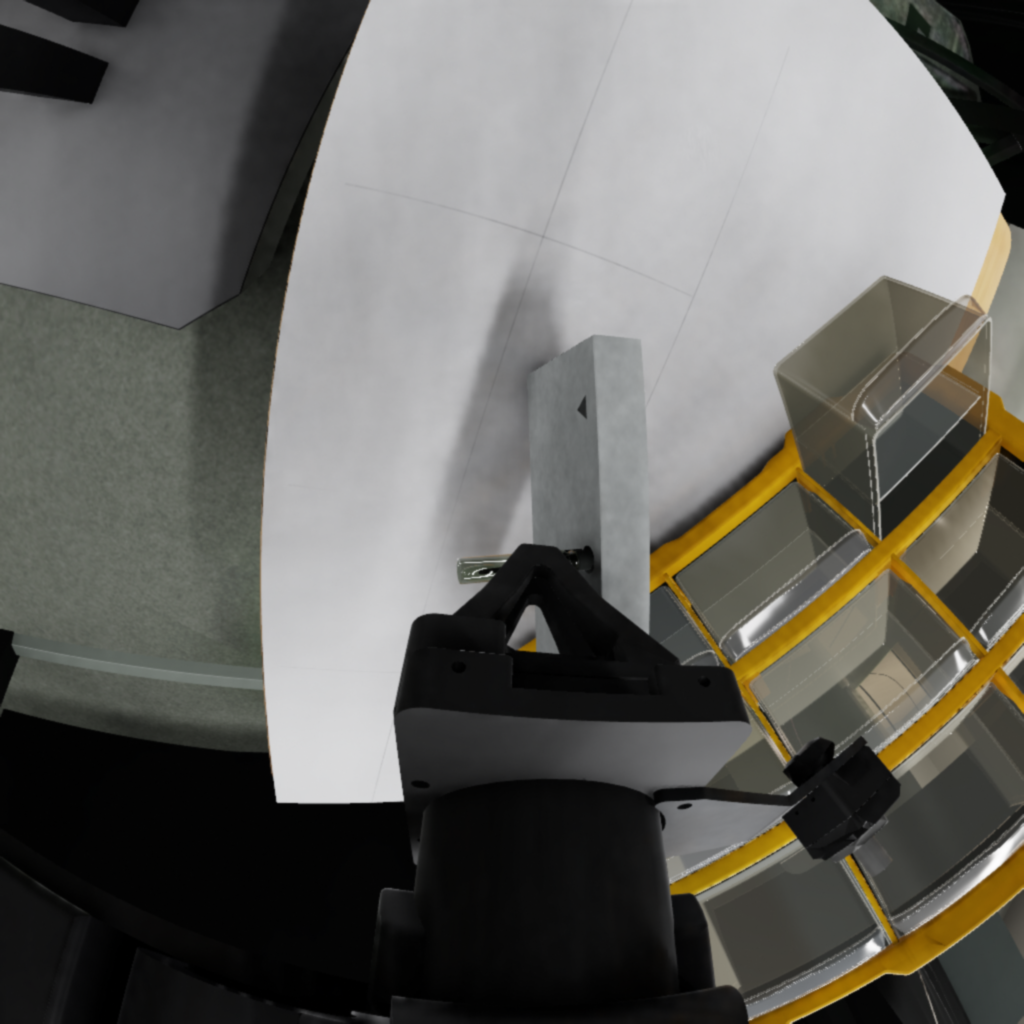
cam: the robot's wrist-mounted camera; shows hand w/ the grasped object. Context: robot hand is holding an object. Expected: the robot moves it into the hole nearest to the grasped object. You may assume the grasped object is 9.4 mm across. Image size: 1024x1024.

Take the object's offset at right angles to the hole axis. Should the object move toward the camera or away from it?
away

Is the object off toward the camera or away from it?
toward

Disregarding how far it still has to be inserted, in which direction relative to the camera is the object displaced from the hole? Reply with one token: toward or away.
toward
